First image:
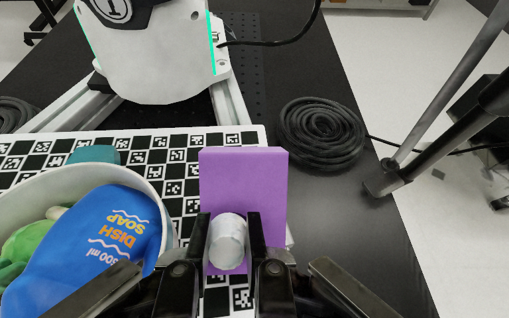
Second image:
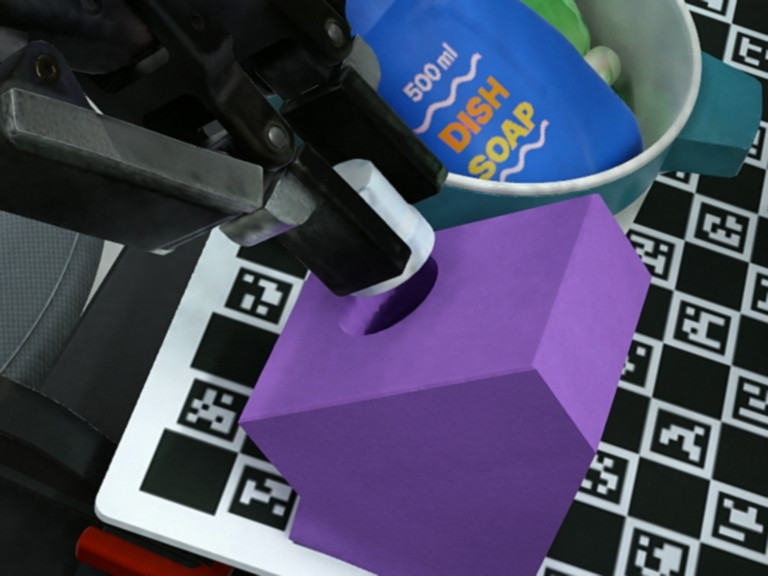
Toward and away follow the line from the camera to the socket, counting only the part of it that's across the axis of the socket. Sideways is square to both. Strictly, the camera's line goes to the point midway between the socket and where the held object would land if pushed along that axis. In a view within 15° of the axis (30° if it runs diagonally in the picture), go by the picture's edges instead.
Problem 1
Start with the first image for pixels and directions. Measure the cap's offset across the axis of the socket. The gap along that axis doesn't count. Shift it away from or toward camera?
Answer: Away

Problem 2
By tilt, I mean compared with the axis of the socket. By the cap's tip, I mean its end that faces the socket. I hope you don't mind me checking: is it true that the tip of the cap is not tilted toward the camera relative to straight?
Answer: Yes

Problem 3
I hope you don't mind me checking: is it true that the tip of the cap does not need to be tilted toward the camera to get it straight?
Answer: No

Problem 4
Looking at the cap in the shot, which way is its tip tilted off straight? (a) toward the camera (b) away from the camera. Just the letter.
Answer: b

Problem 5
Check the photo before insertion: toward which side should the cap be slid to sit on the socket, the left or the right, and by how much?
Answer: The right, 3 mm

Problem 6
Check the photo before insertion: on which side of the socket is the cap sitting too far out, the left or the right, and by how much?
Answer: The left, 3 mm

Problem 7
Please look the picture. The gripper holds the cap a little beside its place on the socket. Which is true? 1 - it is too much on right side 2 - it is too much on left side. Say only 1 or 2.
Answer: 2
